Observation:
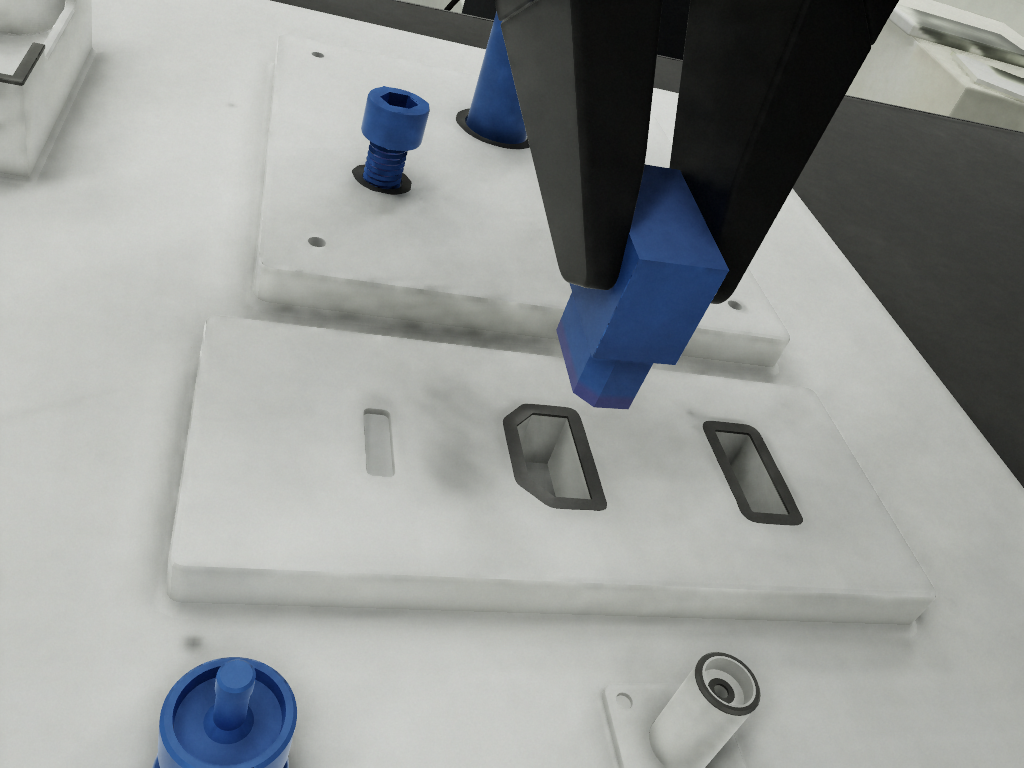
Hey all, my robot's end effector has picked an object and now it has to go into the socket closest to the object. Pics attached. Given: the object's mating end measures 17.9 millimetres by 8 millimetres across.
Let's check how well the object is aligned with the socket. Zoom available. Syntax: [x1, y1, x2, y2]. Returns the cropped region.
[280, 120, 800, 640]
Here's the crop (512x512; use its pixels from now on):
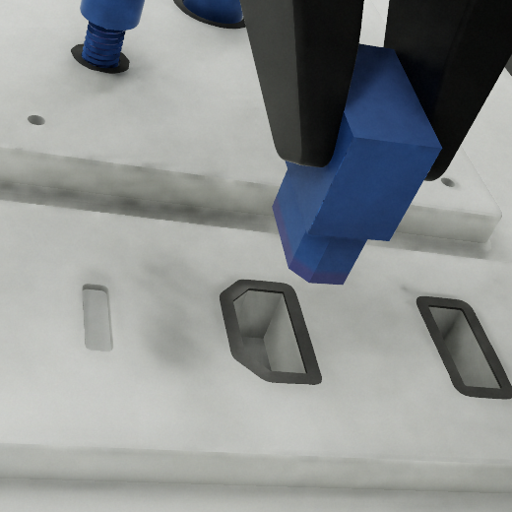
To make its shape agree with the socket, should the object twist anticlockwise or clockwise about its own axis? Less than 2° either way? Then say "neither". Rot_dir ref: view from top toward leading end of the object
neither
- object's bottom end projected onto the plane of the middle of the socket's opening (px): x=265, y=329
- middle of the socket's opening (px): x=267, y=328
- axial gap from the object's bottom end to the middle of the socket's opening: 19 mm
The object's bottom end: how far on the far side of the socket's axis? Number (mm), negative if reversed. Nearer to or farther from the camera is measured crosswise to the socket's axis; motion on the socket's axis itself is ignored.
0
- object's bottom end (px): x=304, y=238
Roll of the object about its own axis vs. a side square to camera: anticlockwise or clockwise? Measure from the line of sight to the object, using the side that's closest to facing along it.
anticlockwise
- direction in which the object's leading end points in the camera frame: [-0.27, 0.68, 0.68]
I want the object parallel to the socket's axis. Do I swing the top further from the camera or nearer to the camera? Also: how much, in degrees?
further, 5°
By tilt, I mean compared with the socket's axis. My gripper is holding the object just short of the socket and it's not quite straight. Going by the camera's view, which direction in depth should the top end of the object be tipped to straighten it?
Away from the camera
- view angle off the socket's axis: 49°
